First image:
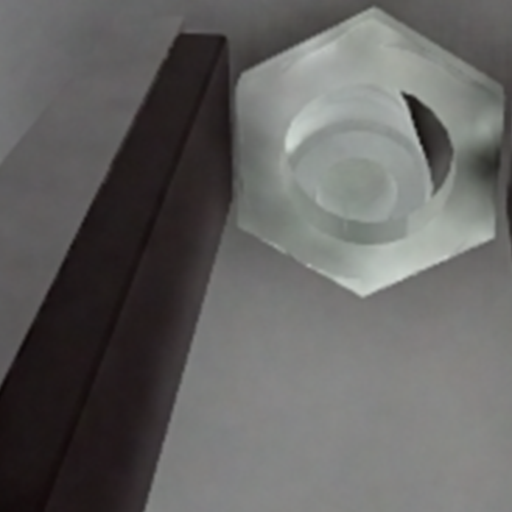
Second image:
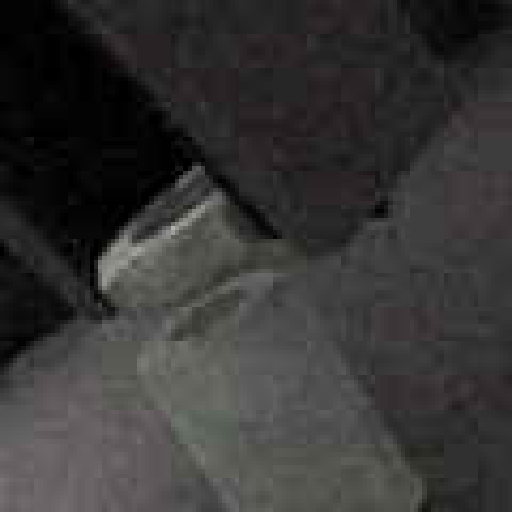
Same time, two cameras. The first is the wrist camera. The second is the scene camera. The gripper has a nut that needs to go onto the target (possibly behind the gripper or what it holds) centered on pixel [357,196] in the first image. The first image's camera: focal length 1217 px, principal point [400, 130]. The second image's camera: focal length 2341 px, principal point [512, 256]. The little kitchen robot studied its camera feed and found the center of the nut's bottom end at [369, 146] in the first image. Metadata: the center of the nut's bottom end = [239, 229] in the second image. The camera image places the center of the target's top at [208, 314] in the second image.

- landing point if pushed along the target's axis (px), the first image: [367, 133]
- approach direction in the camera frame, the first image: [-0.09, -0.28, 0.96]
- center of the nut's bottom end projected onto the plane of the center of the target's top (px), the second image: [265, 270]
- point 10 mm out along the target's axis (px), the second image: [122, 180]
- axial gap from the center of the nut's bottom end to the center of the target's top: 3 mm
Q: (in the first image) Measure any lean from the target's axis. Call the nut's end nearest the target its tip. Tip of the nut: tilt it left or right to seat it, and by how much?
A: Left by 7°
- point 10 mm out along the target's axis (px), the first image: [365, 249]
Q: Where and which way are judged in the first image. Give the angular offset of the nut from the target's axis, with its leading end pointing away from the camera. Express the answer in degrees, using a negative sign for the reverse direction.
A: -3
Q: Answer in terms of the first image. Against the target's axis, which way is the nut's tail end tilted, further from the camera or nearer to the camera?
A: further
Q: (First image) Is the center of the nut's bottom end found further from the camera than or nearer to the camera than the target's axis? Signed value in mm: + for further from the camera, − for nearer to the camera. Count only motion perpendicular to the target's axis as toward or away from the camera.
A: -5
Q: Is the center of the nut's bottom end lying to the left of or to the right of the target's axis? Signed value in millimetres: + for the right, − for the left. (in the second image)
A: 4
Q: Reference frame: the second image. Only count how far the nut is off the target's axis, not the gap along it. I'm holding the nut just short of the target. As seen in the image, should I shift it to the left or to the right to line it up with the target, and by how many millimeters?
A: To the left, 4 mm
